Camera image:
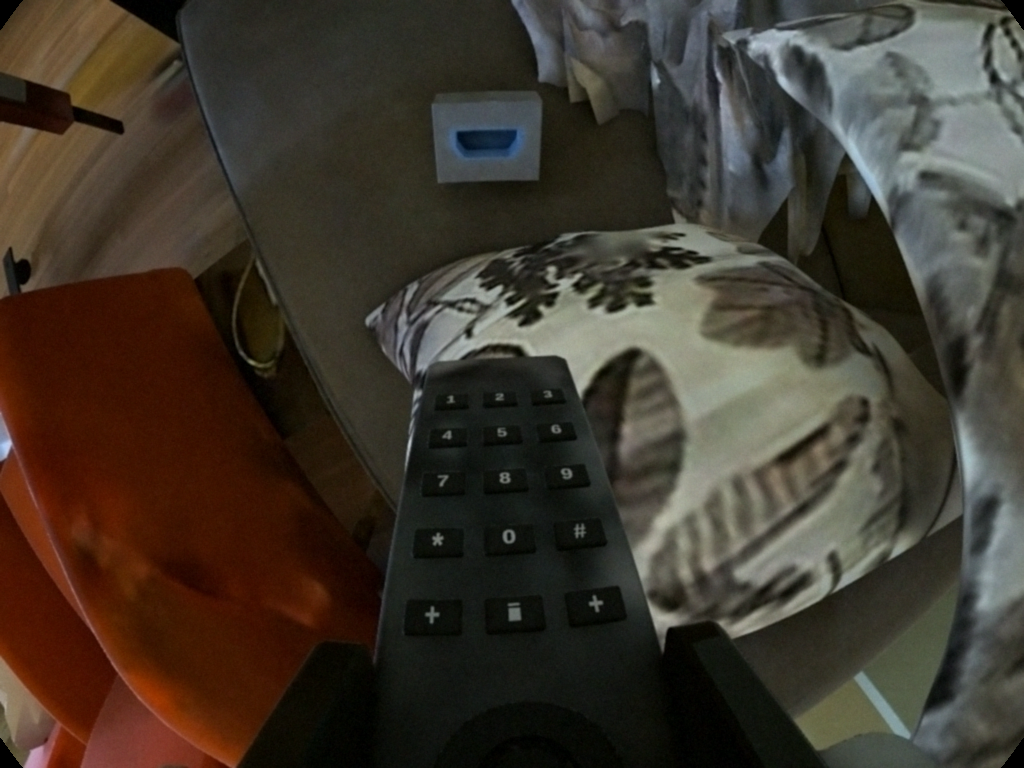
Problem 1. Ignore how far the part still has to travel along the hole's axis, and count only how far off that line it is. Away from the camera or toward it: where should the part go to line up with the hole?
Toward it
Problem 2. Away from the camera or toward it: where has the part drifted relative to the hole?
Away from it
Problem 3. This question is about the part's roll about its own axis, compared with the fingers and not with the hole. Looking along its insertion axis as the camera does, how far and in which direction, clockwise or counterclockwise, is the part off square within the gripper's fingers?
It's 2° clockwise off square in the fingers.
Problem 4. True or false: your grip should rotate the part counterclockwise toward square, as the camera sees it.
True
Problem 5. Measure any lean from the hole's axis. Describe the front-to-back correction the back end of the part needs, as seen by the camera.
Leaning away from the camera
